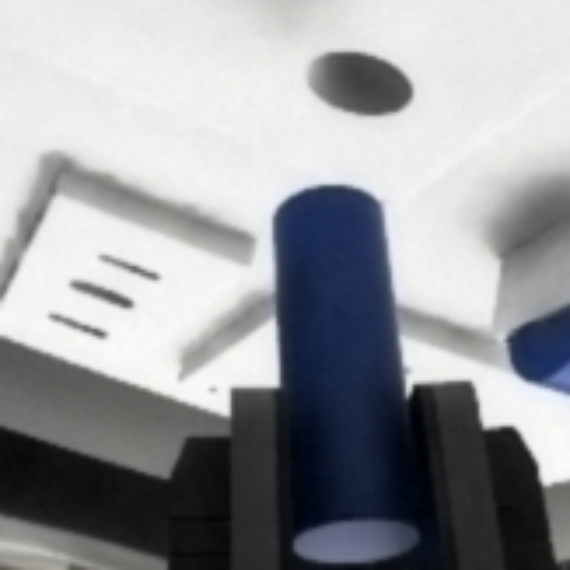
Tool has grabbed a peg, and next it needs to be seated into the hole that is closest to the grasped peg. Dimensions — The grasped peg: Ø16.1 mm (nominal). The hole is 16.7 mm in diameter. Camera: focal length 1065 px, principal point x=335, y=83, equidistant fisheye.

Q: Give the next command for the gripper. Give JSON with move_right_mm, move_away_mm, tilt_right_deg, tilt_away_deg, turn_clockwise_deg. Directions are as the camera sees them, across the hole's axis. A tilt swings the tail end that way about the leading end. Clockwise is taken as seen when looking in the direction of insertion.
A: {"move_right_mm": -0.1, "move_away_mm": -0.2, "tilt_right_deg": -14, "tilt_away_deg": 13, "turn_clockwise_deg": 0}
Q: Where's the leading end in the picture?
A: x=328, y=217
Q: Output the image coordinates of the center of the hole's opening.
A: x=358, y=85
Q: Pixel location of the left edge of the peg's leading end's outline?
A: x=272, y=215
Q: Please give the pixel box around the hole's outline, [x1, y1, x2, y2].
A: [305, 52, 412, 115]
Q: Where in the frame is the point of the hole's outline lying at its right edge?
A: x=411, y=97
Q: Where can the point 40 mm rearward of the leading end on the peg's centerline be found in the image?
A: x=350, y=474
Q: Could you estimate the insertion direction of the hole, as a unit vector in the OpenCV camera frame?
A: [0.20, -0.81, 0.54]
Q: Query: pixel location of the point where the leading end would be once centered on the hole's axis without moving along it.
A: x=328, y=217
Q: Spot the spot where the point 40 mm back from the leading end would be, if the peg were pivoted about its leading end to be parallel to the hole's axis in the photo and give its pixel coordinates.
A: x=265, y=487
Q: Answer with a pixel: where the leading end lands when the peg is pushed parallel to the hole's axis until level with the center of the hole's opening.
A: x=358, y=86
